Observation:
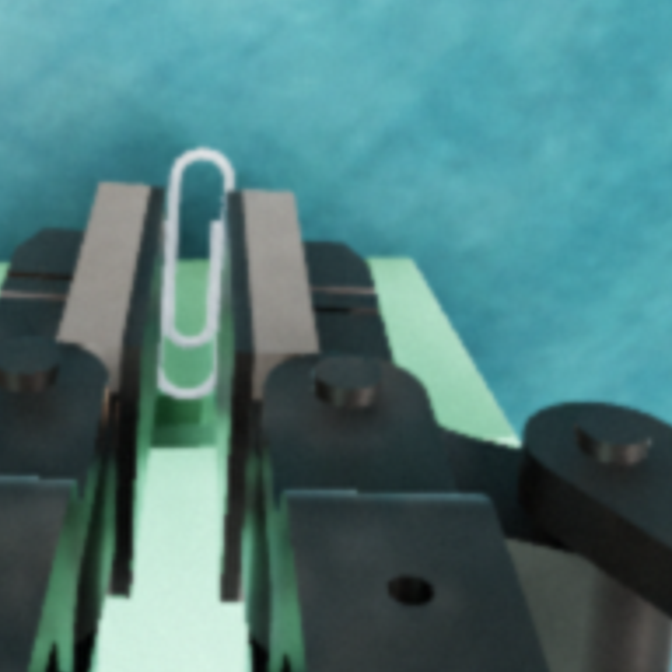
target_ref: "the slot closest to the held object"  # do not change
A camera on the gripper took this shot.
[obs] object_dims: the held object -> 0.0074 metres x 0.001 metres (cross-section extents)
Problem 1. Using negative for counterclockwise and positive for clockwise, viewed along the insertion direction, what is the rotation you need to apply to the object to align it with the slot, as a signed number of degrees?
-7.9°
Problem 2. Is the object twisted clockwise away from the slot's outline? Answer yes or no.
Yes
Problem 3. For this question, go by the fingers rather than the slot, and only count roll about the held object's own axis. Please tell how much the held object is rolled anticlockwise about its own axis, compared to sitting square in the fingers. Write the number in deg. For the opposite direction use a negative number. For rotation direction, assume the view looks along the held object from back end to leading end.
1.1
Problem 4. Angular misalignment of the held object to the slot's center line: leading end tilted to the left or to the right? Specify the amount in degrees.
0.6° right
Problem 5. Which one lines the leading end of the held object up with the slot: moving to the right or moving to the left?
Left
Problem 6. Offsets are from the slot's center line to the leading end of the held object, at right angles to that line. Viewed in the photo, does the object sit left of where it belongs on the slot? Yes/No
No
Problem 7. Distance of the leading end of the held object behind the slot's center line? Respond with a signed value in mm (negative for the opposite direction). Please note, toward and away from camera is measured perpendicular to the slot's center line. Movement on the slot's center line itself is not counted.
2
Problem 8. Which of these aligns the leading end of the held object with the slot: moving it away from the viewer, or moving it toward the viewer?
Toward
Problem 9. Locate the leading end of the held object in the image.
[185, 398]
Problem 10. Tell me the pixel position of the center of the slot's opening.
[155, 410]
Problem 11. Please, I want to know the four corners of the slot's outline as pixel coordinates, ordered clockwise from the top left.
[94, 396], [210, 393], [218, 423], [98, 427]
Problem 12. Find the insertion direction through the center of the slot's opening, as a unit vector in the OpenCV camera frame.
[-0.07, 0.96, 0.26]
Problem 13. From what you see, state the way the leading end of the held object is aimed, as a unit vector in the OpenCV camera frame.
[-0.06, 0.96, 0.27]
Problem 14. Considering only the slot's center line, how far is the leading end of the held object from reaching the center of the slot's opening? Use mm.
1 mm
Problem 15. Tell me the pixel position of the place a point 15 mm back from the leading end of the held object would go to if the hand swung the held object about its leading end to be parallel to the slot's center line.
[194, 267]
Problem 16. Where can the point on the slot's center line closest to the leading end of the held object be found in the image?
[156, 405]
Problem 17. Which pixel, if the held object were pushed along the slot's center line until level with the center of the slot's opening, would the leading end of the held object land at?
[185, 403]
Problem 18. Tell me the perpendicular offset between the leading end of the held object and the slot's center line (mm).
3
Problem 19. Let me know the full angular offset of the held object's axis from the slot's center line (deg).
0.8
